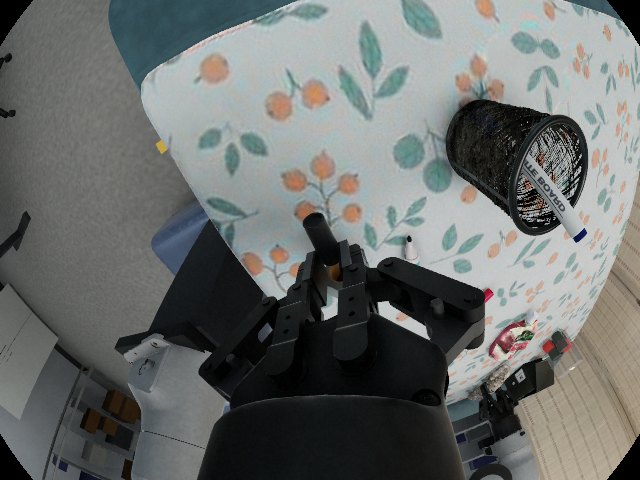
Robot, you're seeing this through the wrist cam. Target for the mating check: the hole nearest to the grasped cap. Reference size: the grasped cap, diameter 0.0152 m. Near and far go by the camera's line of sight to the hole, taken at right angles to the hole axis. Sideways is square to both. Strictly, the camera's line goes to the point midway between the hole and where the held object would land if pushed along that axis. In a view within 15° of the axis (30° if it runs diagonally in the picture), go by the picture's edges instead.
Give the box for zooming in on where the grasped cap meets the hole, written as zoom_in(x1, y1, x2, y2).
zoom_in(280, 200, 390, 310)
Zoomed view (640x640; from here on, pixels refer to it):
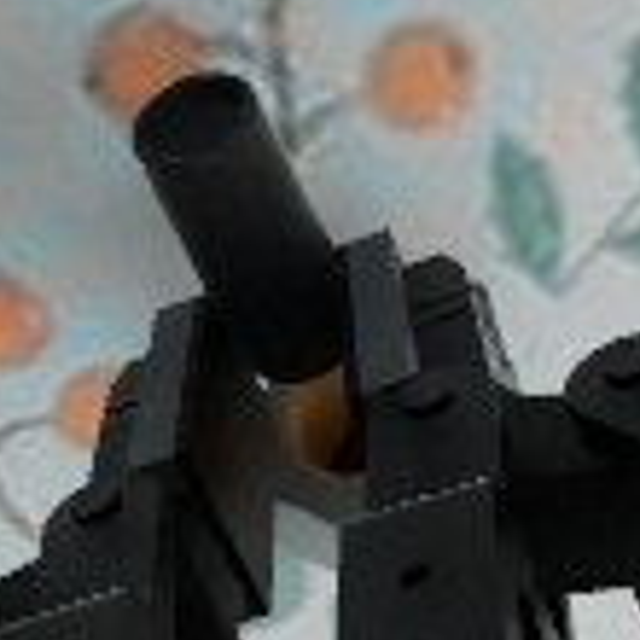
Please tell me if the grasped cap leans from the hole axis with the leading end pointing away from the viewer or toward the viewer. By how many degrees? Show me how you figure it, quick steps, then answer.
Leading end at (302, 332)
30 mm back along its center line: (216, 165)
If it were straight, that would be at (234, 212)
The difference has a component of 54.3 px away from the viewer
At about 8.09 px/mm, that's 54.3 / 8.09 = 6.7 mm
Its tail end leans asin(6.7 / 30) = 13° that way, so its leading end points toward the viewer
So: toward, 13°
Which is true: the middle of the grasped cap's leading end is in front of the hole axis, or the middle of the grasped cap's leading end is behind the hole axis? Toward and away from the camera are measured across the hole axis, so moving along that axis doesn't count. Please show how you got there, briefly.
Leading end at (302, 332), hole at (351, 416)
Gap along the axis ≈ 21.2 mm
Pushed straight in, it lands at (339, 397)
Its miss has a component of 22.5 px away from the viewer
Scale that way ≈ 6.96 px/mm
Offset = 22.5 / 6.96 = 3.2 mm
So: behind
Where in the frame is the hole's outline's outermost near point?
(379, 466)
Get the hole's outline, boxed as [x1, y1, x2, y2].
[291, 359, 412, 475]
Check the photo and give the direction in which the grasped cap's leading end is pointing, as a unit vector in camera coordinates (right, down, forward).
[0.33, 0.63, 0.70]
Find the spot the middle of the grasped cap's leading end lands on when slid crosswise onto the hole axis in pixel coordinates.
(315, 352)
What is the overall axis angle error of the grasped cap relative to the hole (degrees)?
13°
